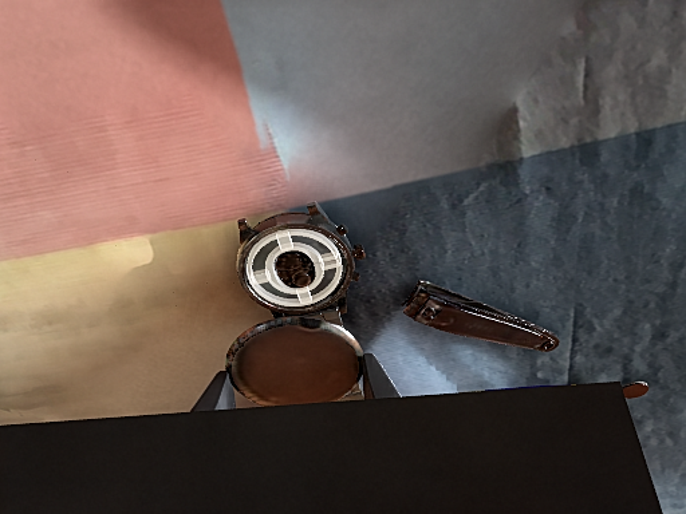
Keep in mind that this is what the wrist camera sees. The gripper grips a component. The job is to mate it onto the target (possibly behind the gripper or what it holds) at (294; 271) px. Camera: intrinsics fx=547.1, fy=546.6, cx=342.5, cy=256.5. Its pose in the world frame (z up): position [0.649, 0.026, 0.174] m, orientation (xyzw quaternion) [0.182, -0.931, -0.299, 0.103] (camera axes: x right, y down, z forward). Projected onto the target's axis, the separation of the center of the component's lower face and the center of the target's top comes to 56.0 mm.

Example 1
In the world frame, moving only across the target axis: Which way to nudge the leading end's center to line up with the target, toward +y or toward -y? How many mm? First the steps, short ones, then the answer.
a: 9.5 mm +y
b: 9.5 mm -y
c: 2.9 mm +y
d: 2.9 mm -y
Move to the right ≈ 0.2 mm, along [-0.93, -0.37, 0.00]
Move away from the viewer ≈ 10.3 mm, along [-0.37, 0.93, 0.00]
y: 0.2 × -0.37 + 10.3 × 0.93 = 9.5 mm
Final answer: a
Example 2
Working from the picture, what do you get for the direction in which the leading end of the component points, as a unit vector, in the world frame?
[-0.01, -0.02, -1.00]
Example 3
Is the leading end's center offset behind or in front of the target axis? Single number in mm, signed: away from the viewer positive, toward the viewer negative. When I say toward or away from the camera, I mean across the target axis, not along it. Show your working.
Leading end at [295, 364], target at [294, 271]
Gap along the axis ≈ 56.0 mm
Pushed straight on, it lands at [293, 249]
Its miss has a component of 22.2 px toward the viewer
Scale that way ≈ 2.15 px/mm
Offset = 22.2 / 2.15 = 10.3 mm
Final answer: -10.3
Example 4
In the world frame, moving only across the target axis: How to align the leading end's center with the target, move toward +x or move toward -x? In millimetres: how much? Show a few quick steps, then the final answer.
Move to the right ≈ 0.2 mm, along [-0.93, -0.37, 0.00]
Move away from the viewer ≈ 10.3 mm, along [-0.37, 0.93, 0.00]
x: 0.2 × -0.93 + 10.3 × -0.37 = -4.0 mm
Final answer: 4.0 mm -x
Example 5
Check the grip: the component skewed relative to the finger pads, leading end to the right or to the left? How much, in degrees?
Can't tell exactly from this view: somewhere between 13 degrees left and 23 degrees right. A closer look or another angle would help.
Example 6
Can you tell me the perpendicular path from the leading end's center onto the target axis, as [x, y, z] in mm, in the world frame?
[-4.0, 9.5, 0.0]
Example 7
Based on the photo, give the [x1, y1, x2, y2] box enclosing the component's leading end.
[226, 314, 363, 407]
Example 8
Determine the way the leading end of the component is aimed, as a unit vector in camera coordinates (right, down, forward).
[-0.07, -0.61, 0.79]
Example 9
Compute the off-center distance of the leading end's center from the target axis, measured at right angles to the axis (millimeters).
10.3
